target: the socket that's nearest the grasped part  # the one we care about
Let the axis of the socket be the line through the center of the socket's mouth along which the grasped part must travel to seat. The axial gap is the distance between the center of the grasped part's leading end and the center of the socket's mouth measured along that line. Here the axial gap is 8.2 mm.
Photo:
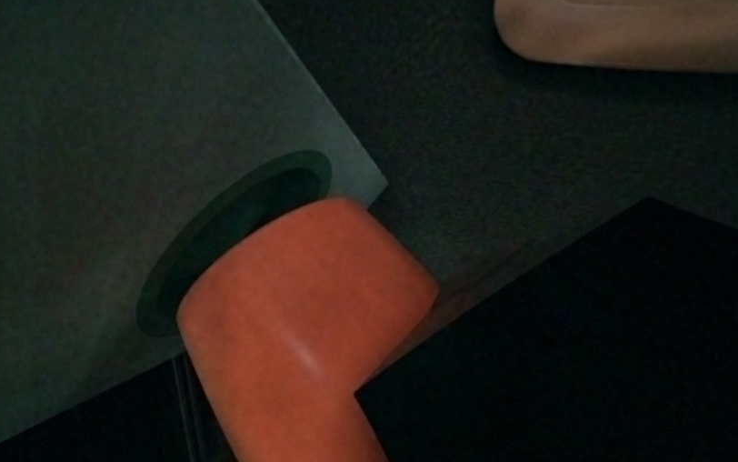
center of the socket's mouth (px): [249, 252]
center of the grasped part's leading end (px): [274, 268]
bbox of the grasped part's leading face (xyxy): [174, 194, 358, 328]
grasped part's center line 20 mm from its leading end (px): [343, 369]
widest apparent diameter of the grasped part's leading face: 217 px
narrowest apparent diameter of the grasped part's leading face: 69 px
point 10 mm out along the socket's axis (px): [283, 286]
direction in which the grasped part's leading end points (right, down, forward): [-0.56, -0.77, 0.31]
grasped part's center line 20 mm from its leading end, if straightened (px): [359, 354]
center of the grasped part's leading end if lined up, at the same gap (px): [277, 280]
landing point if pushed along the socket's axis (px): [244, 237]
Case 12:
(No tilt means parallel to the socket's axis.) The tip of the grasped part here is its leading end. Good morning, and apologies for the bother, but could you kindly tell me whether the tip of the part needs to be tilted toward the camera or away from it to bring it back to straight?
Toward
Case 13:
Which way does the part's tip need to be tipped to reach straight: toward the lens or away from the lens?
Toward the lens, by 3°.
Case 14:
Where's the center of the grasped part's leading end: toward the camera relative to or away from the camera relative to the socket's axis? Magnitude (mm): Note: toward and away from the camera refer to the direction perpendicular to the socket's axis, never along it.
toward, 7.6 mm
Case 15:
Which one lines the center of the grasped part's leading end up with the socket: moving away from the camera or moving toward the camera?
away
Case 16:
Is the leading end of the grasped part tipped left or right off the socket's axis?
right
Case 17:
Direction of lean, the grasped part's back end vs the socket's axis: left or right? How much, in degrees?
left, 10°
